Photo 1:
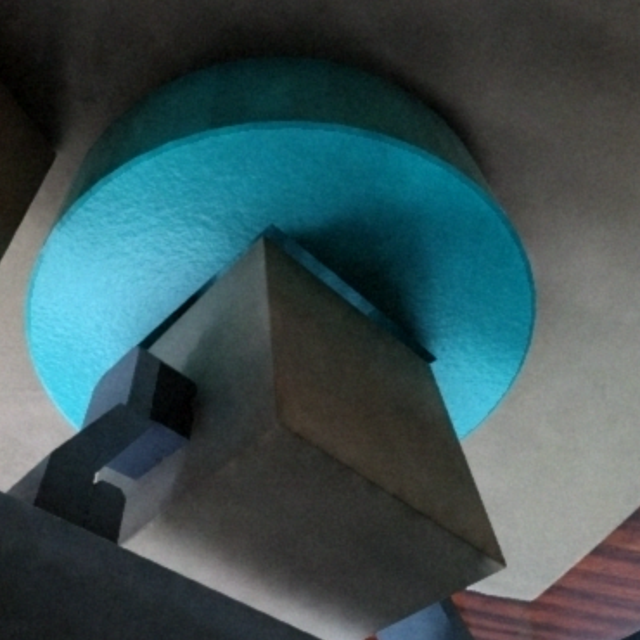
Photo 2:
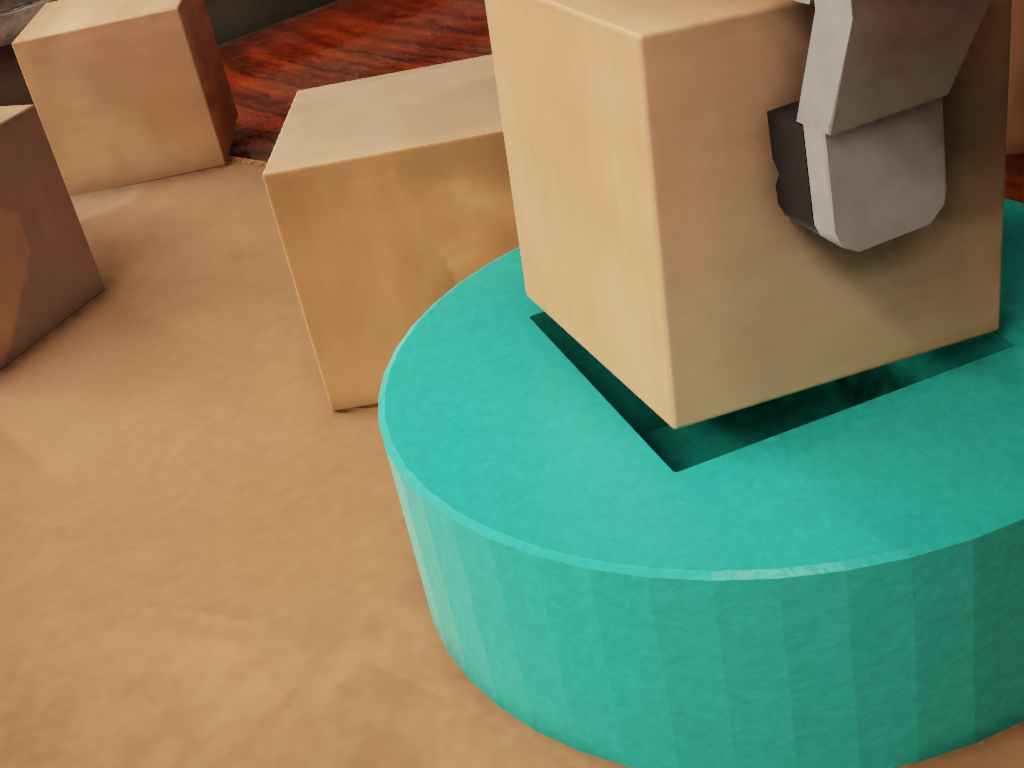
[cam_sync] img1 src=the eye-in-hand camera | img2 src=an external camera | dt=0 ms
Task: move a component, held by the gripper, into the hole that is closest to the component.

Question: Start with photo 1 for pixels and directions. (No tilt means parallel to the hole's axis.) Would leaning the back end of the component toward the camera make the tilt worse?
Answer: Yes
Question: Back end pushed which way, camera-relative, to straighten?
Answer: Away from the camera.
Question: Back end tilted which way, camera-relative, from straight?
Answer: Toward the camera.
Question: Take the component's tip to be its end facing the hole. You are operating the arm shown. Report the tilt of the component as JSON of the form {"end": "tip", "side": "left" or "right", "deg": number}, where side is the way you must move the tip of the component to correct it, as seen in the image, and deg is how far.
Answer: {"end": "tip", "side": "right", "deg": 1.9}
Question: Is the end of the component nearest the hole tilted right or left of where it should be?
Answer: left
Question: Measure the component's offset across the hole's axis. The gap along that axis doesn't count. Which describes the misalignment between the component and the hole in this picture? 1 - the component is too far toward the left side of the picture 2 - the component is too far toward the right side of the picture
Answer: 1
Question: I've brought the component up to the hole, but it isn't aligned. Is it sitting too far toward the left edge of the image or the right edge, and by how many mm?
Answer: The left edge, 0.8 mm
